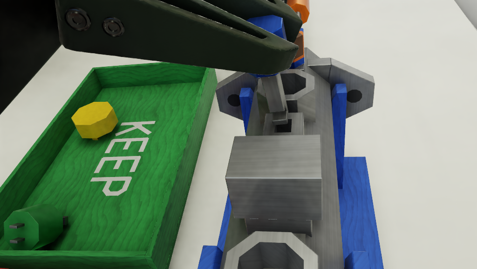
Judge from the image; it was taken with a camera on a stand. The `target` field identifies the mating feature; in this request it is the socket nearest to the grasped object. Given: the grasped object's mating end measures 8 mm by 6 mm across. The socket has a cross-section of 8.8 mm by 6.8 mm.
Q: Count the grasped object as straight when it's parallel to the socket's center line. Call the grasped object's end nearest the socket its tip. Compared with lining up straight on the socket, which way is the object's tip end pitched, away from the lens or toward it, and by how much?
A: Away from the lens, 3°
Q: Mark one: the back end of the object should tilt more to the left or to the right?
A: right
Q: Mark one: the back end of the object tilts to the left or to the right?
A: left
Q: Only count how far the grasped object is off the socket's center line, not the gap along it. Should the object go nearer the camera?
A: Yes
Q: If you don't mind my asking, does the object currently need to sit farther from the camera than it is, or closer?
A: closer
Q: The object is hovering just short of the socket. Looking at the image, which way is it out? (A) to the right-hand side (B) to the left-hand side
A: B
